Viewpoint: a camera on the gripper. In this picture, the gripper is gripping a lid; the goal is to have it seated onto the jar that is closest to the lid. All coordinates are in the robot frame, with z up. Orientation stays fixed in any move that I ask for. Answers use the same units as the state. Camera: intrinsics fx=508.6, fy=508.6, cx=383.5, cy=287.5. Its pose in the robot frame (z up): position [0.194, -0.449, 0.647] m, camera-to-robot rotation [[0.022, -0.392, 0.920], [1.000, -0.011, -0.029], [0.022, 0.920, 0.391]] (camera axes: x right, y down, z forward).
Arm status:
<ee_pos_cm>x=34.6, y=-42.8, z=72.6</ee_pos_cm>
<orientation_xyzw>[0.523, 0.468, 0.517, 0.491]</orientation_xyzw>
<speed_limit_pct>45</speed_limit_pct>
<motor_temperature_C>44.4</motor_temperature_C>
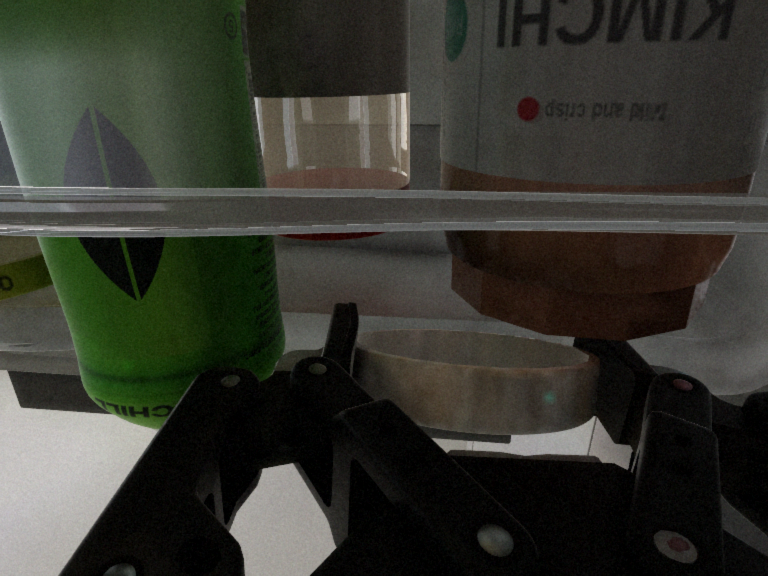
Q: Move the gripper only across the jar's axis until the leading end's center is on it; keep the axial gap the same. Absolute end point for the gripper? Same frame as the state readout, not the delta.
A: x=34.5, y=-40.1, z=72.6
